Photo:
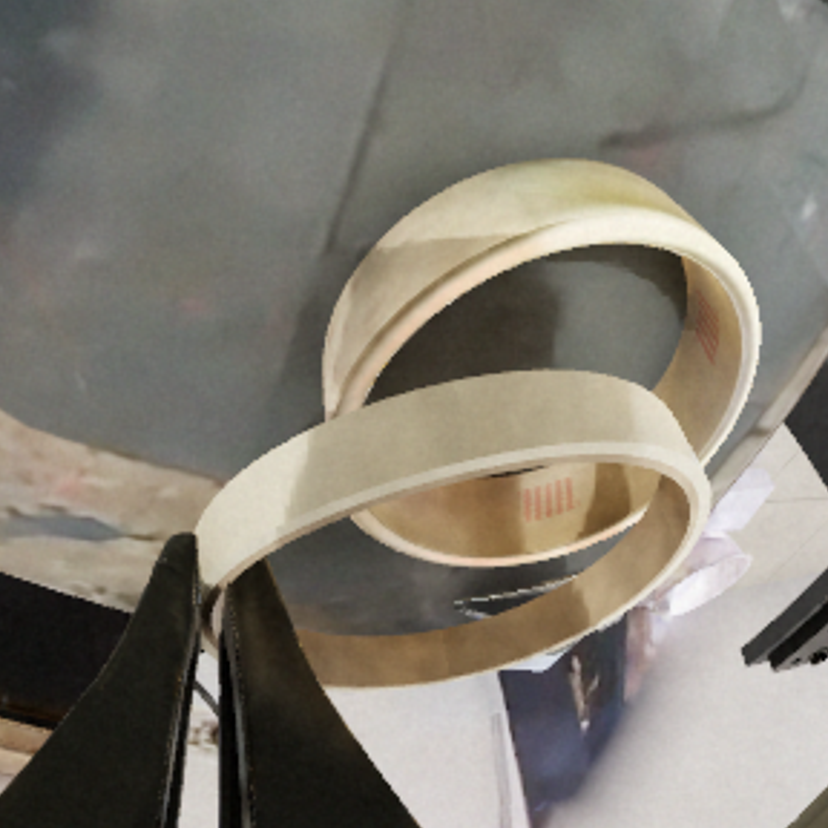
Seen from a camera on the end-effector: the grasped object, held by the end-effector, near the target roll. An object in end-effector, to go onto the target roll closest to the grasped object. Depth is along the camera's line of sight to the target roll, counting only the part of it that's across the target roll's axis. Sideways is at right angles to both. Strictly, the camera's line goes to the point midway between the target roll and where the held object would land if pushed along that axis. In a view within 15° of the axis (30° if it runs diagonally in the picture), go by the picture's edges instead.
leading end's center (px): (447, 549)
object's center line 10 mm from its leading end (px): (458, 600)
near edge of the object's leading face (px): (374, 402)
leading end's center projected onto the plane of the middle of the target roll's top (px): (433, 470)
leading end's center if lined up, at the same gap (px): (590, 508)

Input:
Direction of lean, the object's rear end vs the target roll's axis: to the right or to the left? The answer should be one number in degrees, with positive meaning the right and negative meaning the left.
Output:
1.5

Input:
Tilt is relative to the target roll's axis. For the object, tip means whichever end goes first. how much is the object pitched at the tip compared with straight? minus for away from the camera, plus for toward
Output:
+6.5°

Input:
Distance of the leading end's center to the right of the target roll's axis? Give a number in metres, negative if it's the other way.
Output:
-0.025

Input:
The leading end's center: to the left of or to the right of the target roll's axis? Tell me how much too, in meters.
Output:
left, 0.025 m
